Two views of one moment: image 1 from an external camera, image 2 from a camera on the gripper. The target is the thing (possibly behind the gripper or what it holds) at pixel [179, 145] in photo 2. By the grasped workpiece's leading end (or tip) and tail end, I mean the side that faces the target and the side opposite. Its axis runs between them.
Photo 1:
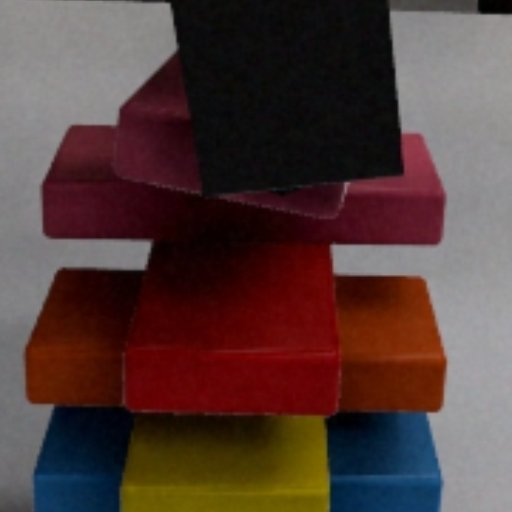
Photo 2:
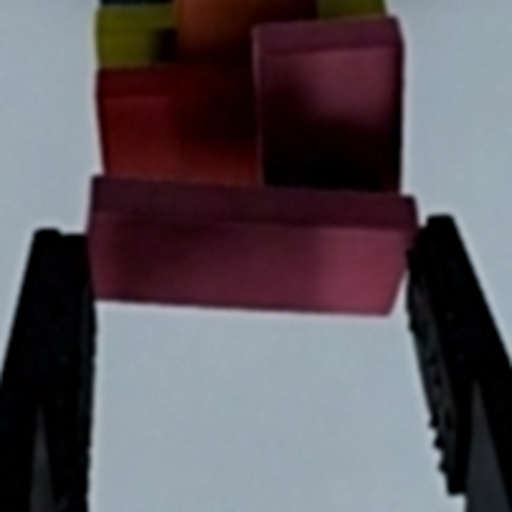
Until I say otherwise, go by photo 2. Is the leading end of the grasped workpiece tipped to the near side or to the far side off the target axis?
Near side
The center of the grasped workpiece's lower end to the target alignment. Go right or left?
Left
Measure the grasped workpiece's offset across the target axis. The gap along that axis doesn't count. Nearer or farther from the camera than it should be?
farther
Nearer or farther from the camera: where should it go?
nearer
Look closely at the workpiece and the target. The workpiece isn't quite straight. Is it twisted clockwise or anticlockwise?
clockwise
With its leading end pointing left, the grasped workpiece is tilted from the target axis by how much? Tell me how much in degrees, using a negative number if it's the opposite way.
-1.1
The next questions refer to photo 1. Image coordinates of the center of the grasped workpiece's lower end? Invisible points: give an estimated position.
(268, 122)
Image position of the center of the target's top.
(237, 294)
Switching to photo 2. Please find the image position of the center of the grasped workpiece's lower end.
(245, 229)
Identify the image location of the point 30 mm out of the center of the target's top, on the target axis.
(186, 300)
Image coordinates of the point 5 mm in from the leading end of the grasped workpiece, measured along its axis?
(247, 258)
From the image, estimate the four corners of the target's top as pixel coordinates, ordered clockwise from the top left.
(92, 94), (260, 86), (262, 193), (103, 200)
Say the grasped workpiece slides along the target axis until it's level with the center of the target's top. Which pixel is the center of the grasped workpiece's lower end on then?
(238, 155)
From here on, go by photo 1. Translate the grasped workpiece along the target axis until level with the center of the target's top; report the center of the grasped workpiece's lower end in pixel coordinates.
(264, 259)
